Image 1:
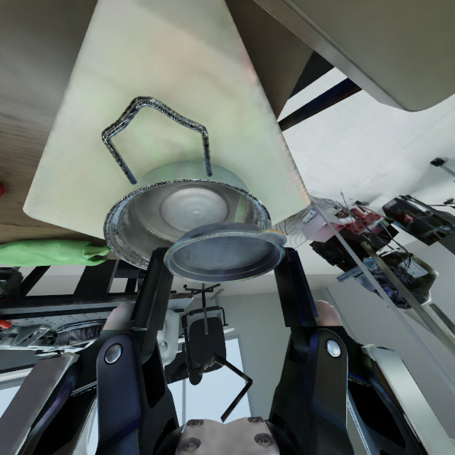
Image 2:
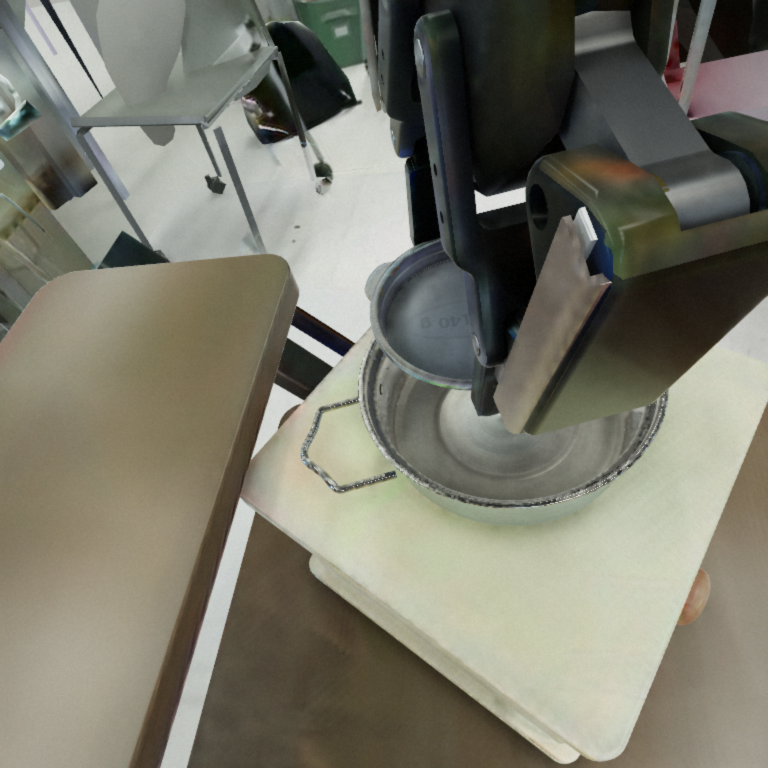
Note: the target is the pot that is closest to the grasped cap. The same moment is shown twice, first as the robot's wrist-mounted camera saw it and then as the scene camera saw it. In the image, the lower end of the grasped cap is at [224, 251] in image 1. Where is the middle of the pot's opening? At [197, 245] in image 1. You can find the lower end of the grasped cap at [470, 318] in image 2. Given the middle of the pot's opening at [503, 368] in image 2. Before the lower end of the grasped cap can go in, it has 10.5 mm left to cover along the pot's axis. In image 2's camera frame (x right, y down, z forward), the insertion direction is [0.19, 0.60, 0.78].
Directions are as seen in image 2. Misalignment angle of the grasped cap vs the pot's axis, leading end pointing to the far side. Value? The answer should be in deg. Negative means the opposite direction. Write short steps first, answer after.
Leading end at [470, 318]
10 mm back along its center line: [470, 298]
If it were straight, that would be at [468, 296]
The difference has a component of 1.5 px to the near side
At about 2.17 px/mm, that's 1.5 / 2.17 = 0.7 mm
Its back end leans asin(0.7 / 10) = 4° that way, so its leading end points to the far side
Answer: 4
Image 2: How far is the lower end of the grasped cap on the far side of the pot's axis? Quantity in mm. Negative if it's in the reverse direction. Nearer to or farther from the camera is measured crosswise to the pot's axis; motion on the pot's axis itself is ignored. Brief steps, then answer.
Image 2: leading end at [470, 318], pot at [503, 368]
Image 1: leading end at [224, 251], pot at [197, 245]
Let g be the gap along the axis, d the offset away from image 2's camera, and s the offset to the right in image 2
s ≈ -10.0 mm
In image 2 it looks 17.3 mm out along the axis: 0.62 g + 0.78 d + 0.03 s = 17.3
In image 1 it looks 15.9 mm across the axis (right is positive): 0.98 d - 0.2 s = 15.9
Solving: g = 10.5 mm, d = 14.2 mm
Answer: 14.2
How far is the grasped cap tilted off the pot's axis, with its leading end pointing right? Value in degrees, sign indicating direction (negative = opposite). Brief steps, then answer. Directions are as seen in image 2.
Leading end at [470, 318]
10 mm back along its center line: [470, 298]
If it were straight, that would be at [468, 296]
The difference has a component of 1.6 px right
At about 3.13 px/mm, that's 1.6 / 3.13 = 0.5 mm
Its back end leans asin(0.5 / 10) = 3° that way, so its leading end points left
Answer: -3
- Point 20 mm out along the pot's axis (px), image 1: [199, 274]
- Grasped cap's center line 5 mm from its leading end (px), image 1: [225, 259]
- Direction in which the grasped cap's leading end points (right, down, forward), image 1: [-0.08, -0.80, 0.60]
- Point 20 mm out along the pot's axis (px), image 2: [502, 327]
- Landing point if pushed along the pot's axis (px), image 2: [472, 338]
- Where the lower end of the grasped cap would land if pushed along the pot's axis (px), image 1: [222, 237]
